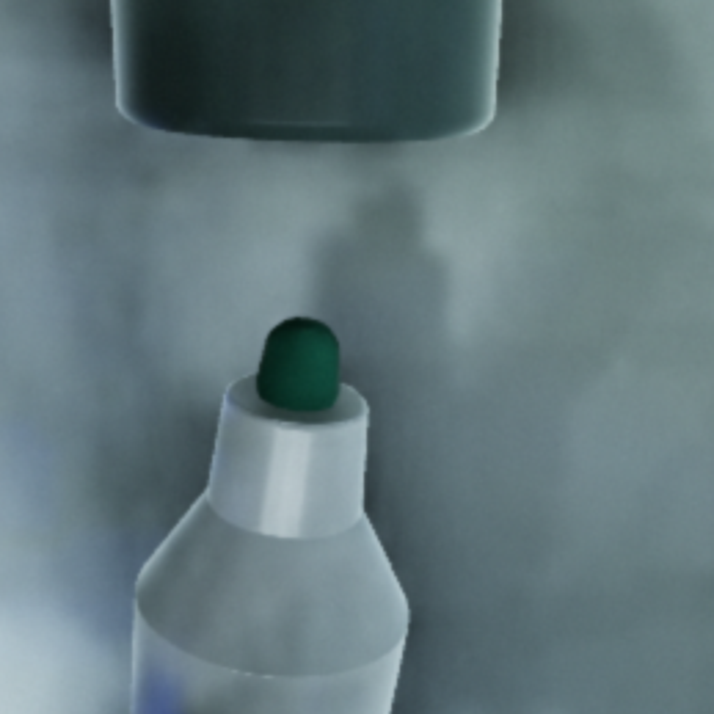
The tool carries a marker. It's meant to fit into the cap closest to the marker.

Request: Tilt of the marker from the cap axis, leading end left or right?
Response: right

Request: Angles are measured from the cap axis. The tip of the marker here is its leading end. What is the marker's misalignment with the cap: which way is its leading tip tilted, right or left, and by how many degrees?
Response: Right, 5 degrees

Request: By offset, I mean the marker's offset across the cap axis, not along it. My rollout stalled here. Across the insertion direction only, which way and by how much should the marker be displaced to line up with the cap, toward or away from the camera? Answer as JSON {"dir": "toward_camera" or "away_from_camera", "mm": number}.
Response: {"dir": "away_from_camera", "mm": 2.7}

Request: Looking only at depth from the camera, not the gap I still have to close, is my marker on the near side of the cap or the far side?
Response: It's on the near side.

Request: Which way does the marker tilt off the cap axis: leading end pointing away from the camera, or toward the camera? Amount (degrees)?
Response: 0°
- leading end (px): (305, 321)
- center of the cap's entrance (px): (305, 110)
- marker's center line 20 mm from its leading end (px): (265, 654)
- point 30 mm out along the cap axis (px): (294, 630)
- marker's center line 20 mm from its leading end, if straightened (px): (296, 657)
